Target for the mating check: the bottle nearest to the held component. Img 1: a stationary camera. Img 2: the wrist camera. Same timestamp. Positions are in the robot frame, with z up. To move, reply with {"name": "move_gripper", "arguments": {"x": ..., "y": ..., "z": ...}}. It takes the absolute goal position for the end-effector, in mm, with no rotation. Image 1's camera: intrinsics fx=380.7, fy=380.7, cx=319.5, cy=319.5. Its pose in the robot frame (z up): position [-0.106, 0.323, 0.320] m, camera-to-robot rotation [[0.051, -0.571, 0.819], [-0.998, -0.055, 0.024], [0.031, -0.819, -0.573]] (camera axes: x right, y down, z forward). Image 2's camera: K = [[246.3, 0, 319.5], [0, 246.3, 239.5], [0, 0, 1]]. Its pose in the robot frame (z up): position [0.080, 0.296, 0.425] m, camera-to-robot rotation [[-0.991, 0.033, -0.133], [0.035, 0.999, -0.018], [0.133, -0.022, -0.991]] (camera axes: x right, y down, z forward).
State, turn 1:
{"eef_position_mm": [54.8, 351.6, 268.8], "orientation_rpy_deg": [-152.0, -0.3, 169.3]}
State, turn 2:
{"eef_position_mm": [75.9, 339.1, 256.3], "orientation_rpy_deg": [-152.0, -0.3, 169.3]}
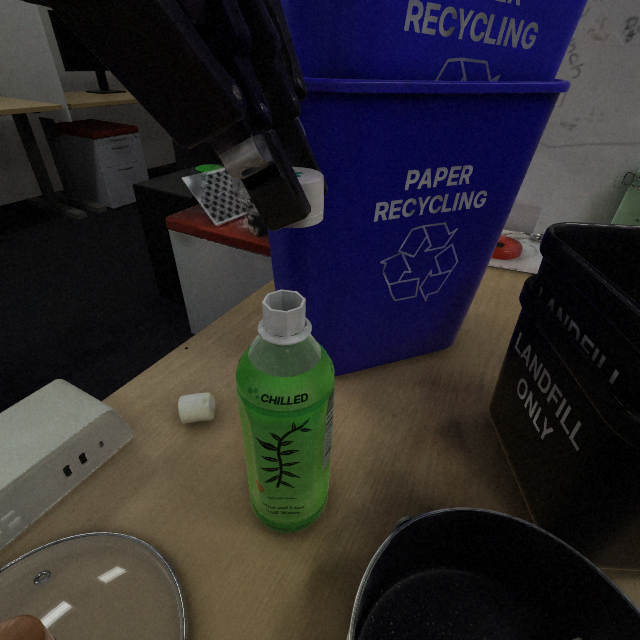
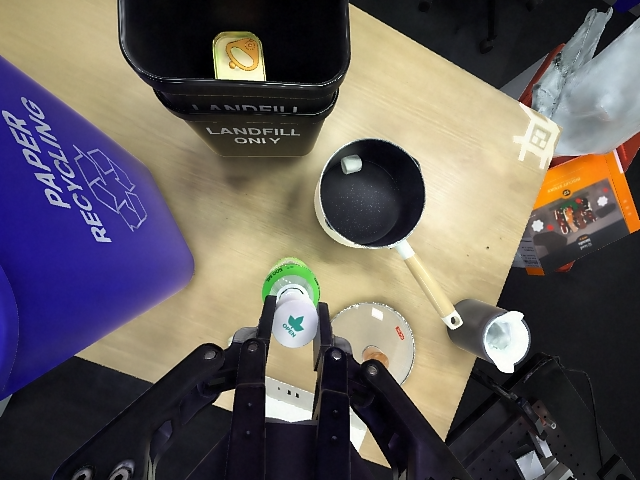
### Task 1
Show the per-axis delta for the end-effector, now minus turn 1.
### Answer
[21.1, -12.5, -12.5]
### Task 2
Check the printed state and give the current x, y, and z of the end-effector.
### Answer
[75.9, 339.1, 256.3]
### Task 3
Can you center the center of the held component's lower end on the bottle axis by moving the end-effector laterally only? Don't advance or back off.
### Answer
{"name": "move_gripper", "arguments": {"x": 76.0, "y": 344.8, "z": 256.3}}
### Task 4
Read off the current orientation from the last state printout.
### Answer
[-152.0, -0.3, 169.3]
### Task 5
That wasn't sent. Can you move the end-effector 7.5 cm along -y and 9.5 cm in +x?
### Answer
{"name": "move_gripper", "arguments": {"x": 170.9, "y": 264.1, "z": 256.3}}
